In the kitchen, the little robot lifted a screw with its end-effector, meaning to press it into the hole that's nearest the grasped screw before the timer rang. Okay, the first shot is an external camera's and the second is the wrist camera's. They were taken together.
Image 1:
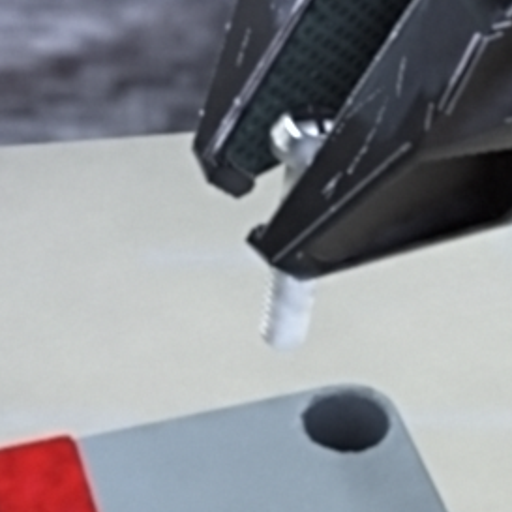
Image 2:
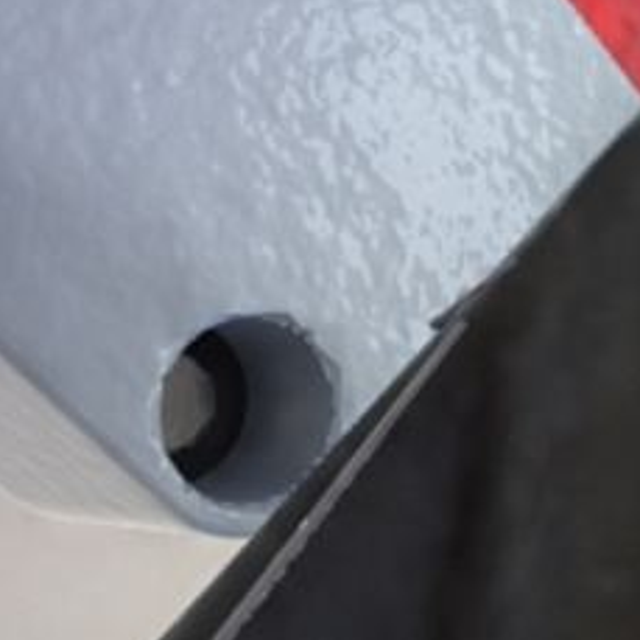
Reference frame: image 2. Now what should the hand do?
Swing the screw's back end 5 degrees toward the top of the picture and 6 degrees further from the camera, pivoting on its leading end. Move the screw 4.8 mm toward the bottom of the picture and 3.9 mm nearer to the camera. Then slide it straight in.
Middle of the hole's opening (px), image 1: (346, 420)
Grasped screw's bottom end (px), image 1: (282, 338)
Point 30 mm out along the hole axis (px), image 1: (350, 163)
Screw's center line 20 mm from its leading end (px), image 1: (311, 157)
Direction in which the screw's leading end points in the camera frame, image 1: [-0.20, 0.68, 0.70]
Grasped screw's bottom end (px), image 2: (492, 310)
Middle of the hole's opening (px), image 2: (253, 411)
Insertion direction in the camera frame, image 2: [-0.66, 0.00, 0.75]
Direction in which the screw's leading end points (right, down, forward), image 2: [-0.57, -0.07, 0.82]
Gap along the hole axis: 12.1 mm
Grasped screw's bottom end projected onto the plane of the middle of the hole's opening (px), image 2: (343, 306)
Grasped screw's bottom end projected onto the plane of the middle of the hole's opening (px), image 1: (283, 434)
